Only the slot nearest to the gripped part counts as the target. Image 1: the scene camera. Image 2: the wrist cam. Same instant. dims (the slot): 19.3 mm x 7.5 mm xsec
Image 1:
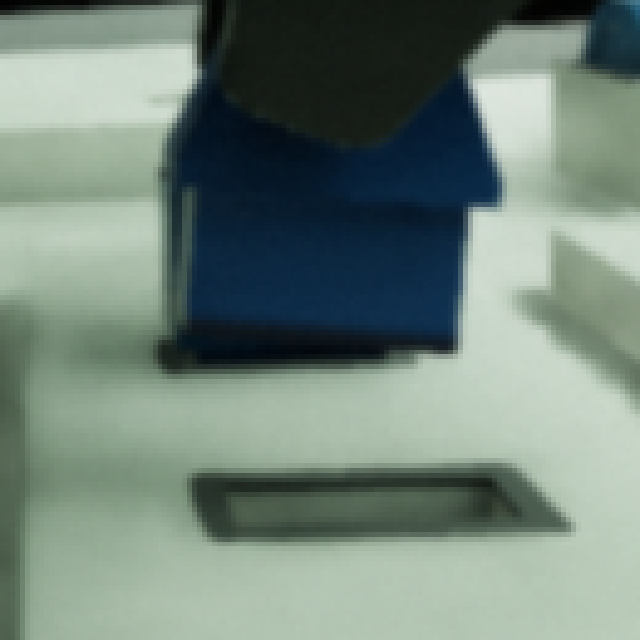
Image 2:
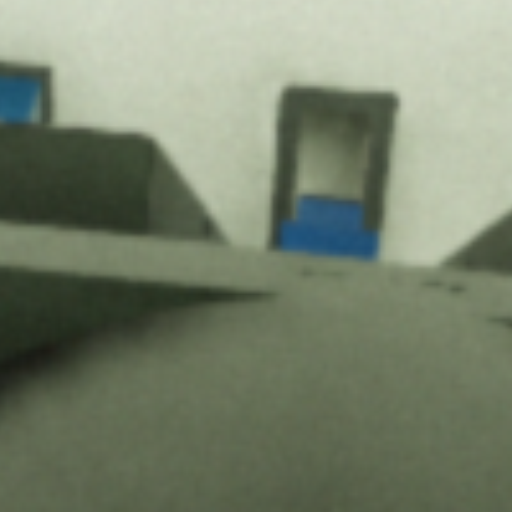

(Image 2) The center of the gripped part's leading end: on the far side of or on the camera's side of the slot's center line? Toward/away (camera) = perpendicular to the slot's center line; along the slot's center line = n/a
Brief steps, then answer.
Image 2: leading end at (320, 277), slot at (329, 189)
Image 1: leading end at (311, 332), slot at (367, 500)
Let g be the gap along the axis, d the offset away from image 2's camera, and s the offset to the right in image 2
s ≈ -0.5 mm
In image 2 it looks 9.0 mm out along the axis: 0.5 g + 0.86 d = 9.0
In image 1 it looks 11.0 mm out along the axis: 0.93 g - 0.1 d - 0.36 s = 11.0
Solving: g = 12.0 mm, d = 3.5 mm
Final answer: Far side
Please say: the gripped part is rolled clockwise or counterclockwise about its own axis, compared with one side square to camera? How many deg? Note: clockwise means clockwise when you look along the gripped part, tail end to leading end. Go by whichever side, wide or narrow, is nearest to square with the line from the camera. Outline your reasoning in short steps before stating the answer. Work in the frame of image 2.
Across its leading end, its midline runs from (289, 273) to (352, 281)
Square to the camera, that would run from (288, 275) to (352, 279)
So it's rolled about 3° clockwise
Final answer: Clockwise, 3 degrees
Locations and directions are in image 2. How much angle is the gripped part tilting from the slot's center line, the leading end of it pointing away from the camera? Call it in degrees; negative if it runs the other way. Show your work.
If it were straight, the gripped part would be seen about 33° from end-on
It's seen about 26° from end-on
Its tail end leans 33 - 26 = 7° towards the camera, so its leading end points away from the camera
Final answer: 7
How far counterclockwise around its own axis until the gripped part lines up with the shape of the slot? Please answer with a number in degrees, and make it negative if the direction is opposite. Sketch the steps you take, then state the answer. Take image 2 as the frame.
Across its leading end, its midline runs from (289, 273) to (352, 281)
Matched to the slot, that would run from (289, 273) to (352, 280)
So it's rolled about 1° clockwise
Final answer: 1
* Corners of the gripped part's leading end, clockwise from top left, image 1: (176, 311), (432, 329), (457, 355), (184, 335)
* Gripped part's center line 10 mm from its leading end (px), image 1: (322, 190)
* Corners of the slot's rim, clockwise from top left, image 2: (302, 105), (374, 113), (354, 268), (286, 261)
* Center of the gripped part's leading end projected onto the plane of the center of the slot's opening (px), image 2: (323, 216)
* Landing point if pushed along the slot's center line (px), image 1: (316, 500)
